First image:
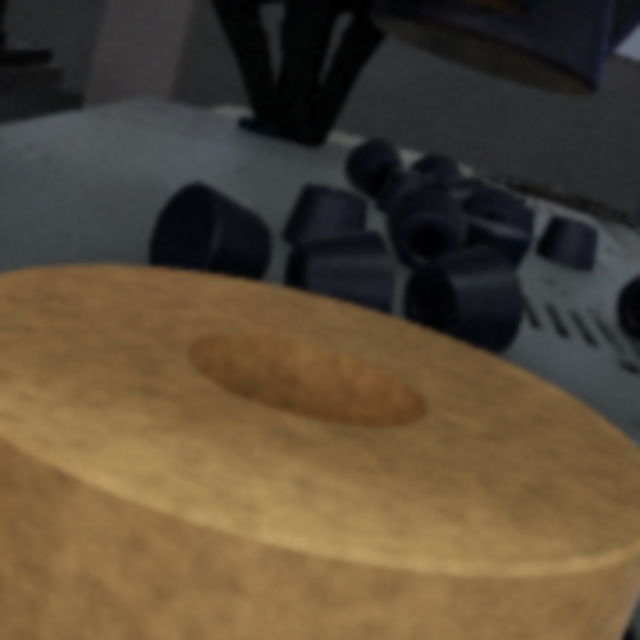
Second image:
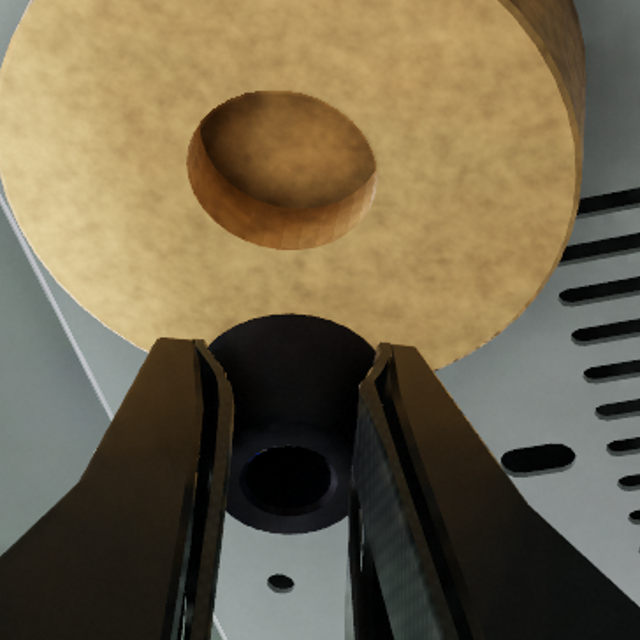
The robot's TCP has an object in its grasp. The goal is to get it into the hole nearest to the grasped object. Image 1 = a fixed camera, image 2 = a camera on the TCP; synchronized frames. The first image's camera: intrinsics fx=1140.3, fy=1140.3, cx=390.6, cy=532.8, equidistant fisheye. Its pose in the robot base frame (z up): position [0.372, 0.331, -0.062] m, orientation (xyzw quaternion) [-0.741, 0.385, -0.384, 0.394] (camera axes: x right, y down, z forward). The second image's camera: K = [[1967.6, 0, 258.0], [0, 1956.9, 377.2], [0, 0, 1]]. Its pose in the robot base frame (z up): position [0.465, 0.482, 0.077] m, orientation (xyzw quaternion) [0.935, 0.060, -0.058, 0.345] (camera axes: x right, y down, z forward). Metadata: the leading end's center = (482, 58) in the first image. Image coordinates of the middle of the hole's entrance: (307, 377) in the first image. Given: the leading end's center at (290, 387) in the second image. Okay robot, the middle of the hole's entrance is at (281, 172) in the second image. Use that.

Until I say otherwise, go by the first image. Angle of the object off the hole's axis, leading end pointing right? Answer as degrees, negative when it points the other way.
-3

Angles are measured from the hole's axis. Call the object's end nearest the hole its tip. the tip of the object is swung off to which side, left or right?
left

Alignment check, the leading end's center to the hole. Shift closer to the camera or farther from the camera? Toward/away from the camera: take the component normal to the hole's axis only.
Closer

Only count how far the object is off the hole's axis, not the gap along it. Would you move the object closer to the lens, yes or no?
Yes

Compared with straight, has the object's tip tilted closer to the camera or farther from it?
Closer to the camera.

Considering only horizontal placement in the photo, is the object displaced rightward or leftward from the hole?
It's displaced rightward.

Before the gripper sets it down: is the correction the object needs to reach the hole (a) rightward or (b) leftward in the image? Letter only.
b
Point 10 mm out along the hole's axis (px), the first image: (339, 256)
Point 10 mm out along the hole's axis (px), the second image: (267, 229)
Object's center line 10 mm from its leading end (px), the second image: (288, 460)
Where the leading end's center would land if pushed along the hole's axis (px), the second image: (327, 216)
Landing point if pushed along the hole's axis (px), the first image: (386, 387)

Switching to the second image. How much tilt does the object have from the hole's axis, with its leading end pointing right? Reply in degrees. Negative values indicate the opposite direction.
-7

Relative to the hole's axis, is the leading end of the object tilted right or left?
Left
